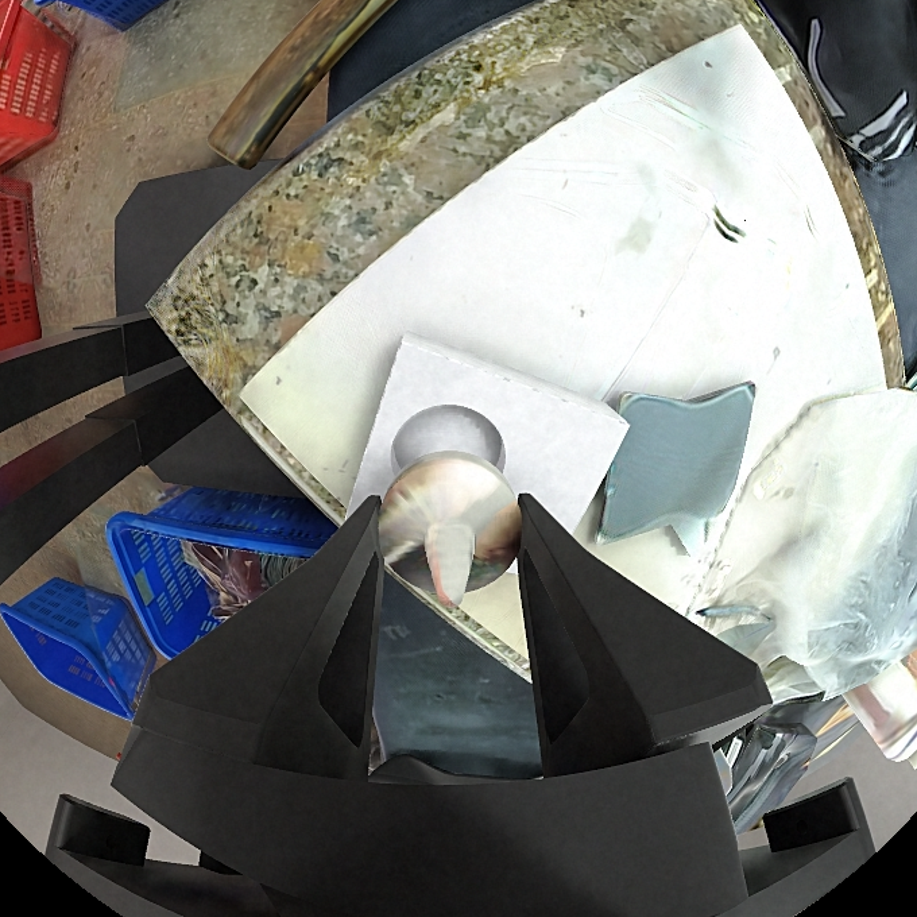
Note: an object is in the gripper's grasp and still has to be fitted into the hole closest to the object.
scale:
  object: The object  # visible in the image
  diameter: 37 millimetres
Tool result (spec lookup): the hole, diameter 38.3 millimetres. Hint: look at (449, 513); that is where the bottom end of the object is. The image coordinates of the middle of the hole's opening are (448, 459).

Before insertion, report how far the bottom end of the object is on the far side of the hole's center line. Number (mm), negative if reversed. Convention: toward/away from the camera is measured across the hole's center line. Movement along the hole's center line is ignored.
3.9
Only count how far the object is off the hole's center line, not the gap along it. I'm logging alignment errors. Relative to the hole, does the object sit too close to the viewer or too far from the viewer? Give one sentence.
It sits too far from the viewer.
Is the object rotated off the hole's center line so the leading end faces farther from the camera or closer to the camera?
farther
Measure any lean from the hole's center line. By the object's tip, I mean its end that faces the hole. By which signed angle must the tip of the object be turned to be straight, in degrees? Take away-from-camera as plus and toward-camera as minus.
-8°
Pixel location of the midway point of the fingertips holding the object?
(449, 511)
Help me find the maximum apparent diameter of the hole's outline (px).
115
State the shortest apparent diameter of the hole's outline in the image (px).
103
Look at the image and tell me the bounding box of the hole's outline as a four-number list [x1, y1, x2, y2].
[390, 405, 505, 508]
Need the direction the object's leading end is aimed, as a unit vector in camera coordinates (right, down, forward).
[-0.02, -0.15, 0.99]
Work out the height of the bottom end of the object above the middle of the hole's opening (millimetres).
27.0
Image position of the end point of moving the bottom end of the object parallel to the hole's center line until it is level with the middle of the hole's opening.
(448, 470)
